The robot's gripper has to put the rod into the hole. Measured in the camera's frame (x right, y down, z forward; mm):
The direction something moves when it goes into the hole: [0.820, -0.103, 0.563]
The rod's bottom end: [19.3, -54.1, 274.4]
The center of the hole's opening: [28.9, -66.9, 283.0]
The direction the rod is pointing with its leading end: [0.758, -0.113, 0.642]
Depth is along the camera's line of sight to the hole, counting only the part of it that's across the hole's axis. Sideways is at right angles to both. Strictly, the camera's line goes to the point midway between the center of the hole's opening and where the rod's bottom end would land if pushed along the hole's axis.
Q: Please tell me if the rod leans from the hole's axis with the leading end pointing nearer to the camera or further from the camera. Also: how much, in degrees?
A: further, 6 degrees
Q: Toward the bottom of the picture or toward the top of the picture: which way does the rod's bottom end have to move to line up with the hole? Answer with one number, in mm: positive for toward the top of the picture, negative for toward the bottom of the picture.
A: +10.9
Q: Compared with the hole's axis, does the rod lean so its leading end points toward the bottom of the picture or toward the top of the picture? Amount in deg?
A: 0 degrees
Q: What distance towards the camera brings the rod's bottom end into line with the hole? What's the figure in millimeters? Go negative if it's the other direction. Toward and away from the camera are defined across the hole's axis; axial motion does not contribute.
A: -3.8
